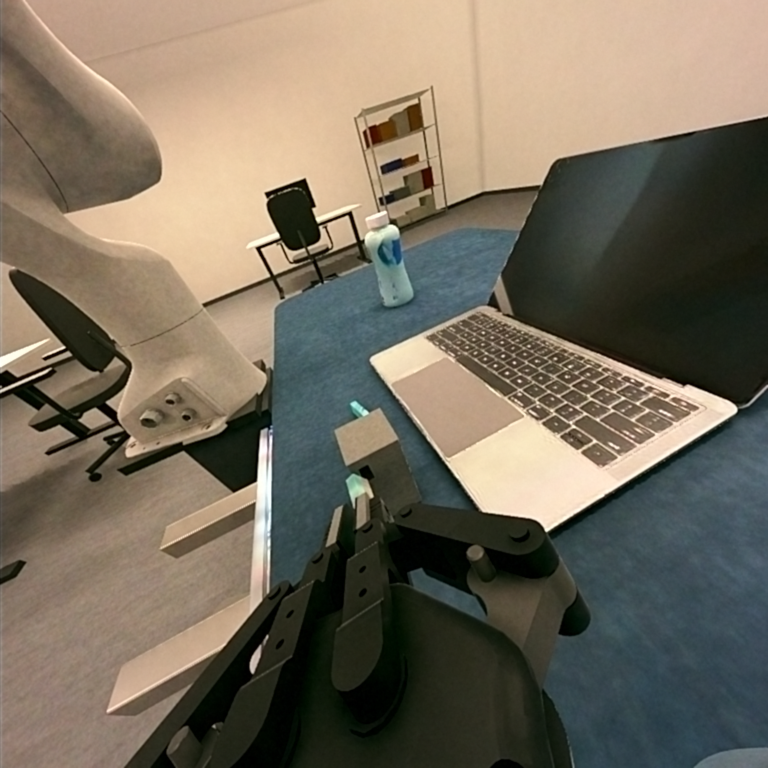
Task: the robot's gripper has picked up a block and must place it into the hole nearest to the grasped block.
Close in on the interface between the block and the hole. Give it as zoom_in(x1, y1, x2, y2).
zoom_in(320, 430, 420, 530)
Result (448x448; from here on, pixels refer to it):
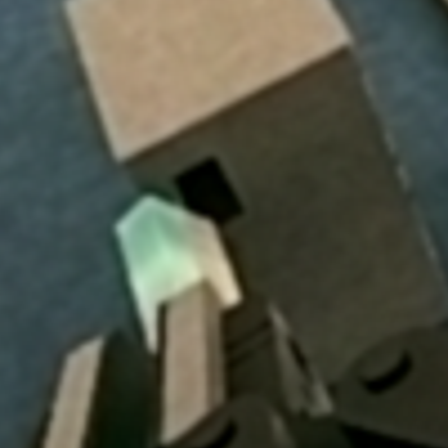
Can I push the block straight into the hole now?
Not yet. Turn the block 26.7 degrees clockwise, as seen from its rear end. Shift the block 7.2 mm right and 0.9 mm closer to the camera. Then guide it straight in.
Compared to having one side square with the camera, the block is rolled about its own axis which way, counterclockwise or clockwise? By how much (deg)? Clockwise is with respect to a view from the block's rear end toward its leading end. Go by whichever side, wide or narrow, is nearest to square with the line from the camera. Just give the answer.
Counterclockwise, 35.2 degrees
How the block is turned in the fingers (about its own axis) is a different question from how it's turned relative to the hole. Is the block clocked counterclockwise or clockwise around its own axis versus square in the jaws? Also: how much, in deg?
Counterclockwise, 20.1 degrees
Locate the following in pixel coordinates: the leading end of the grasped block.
x=165, y=224
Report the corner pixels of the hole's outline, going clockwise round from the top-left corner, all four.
x=161, y=182, x=215, y=154, x=246, y=212, x=195, y=239
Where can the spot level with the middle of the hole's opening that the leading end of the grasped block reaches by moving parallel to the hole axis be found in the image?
x=163, y=220
